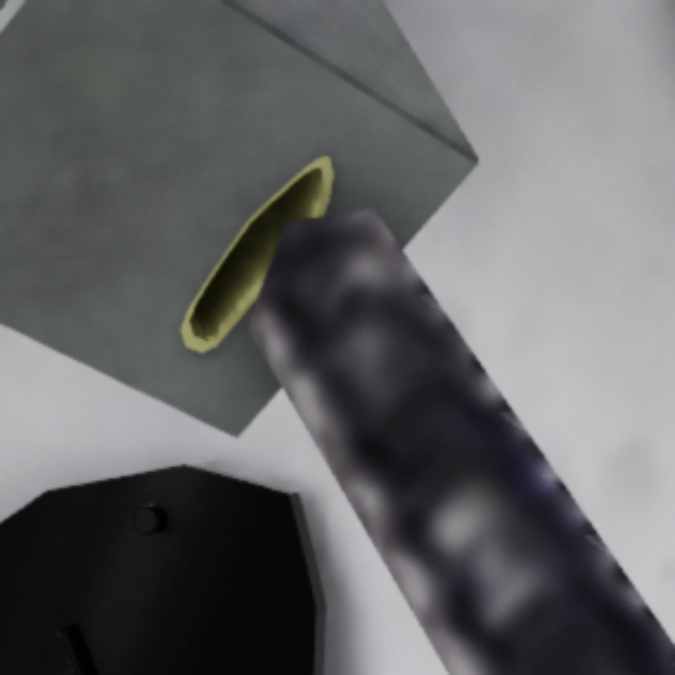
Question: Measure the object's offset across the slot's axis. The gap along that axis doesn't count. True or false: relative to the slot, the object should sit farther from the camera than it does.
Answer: True
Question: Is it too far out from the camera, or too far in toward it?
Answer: Too far in toward the camera, 3.8 mm.
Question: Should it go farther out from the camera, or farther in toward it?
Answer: Farther out from the camera, 3.8 mm.
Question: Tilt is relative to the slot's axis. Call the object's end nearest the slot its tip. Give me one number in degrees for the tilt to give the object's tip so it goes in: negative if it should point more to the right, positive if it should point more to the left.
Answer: -4°
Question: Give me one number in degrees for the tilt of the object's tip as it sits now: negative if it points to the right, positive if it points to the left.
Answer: +4°
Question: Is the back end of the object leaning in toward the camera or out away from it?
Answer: away
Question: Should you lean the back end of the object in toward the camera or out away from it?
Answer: toward
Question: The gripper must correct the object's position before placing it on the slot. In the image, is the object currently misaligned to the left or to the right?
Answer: To the right
